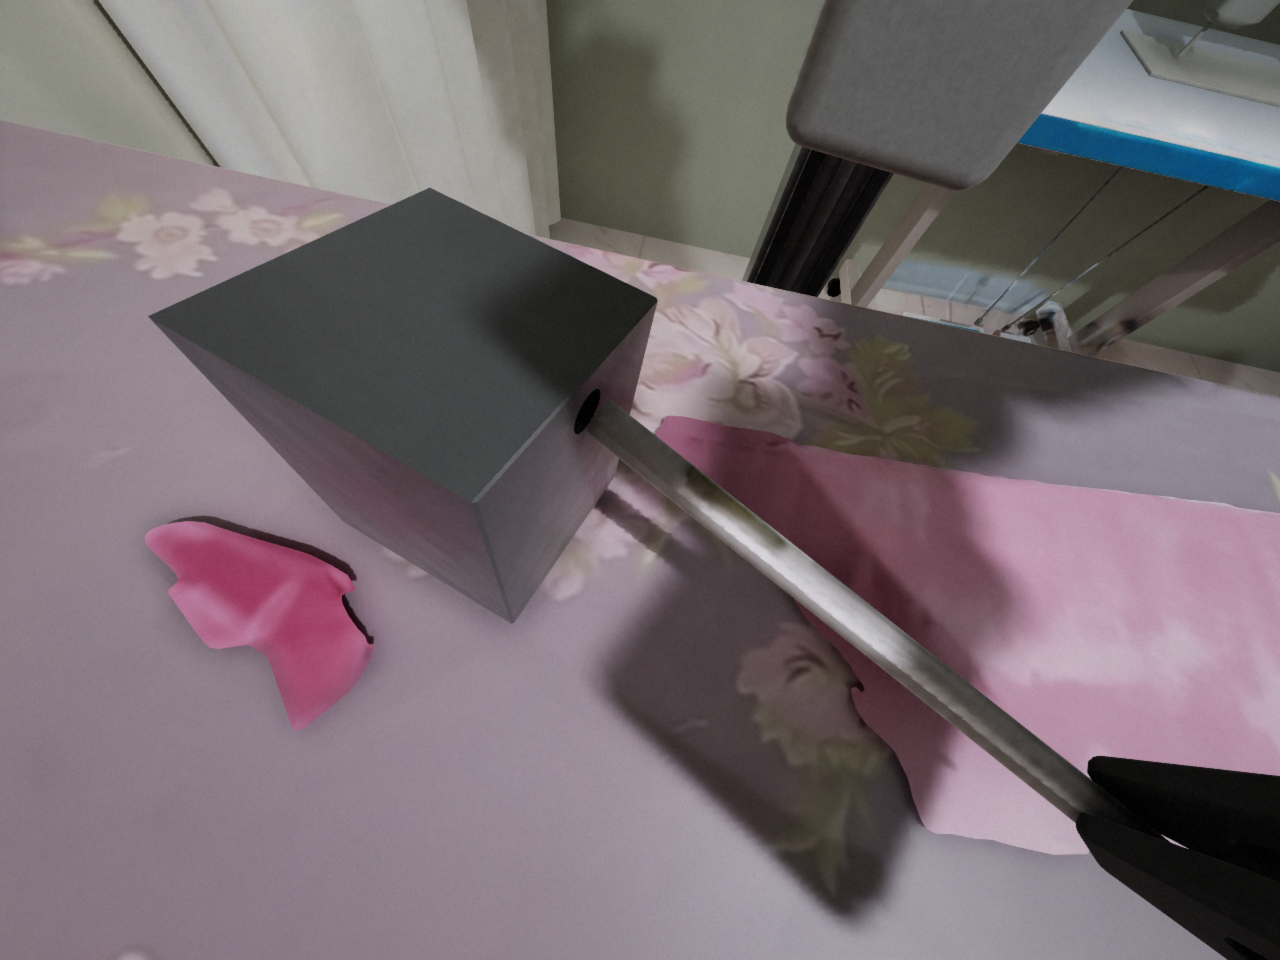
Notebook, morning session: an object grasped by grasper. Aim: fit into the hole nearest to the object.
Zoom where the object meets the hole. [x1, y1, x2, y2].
[540, 330, 710, 500]
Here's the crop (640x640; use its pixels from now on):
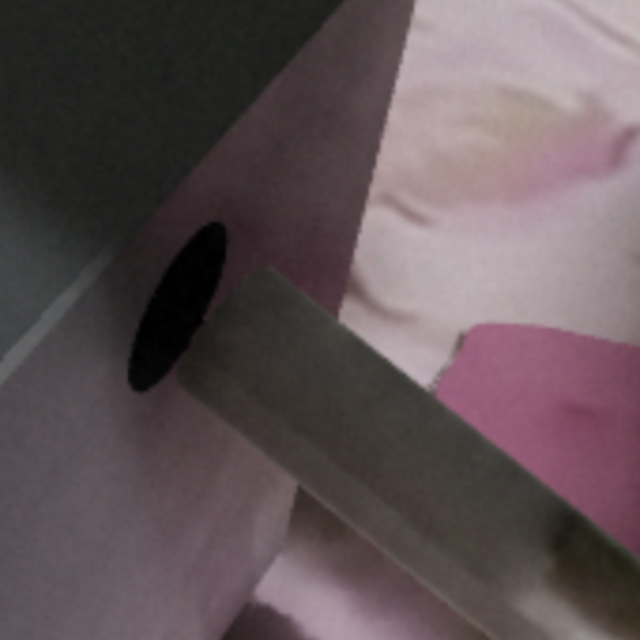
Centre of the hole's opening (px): [179, 308]
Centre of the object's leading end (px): [222, 325]
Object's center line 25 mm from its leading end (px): [601, 626]
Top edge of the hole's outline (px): [222, 222]
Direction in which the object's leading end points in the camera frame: [-0.78, -0.62, 0.05]
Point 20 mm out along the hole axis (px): [526, 492]
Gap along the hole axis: 1.9 mm
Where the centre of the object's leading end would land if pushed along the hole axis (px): [191, 309]

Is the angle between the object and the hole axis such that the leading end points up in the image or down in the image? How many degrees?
Up, 10.4°

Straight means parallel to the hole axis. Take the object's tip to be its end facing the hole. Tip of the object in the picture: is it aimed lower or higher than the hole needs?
higher
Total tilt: 10.6°
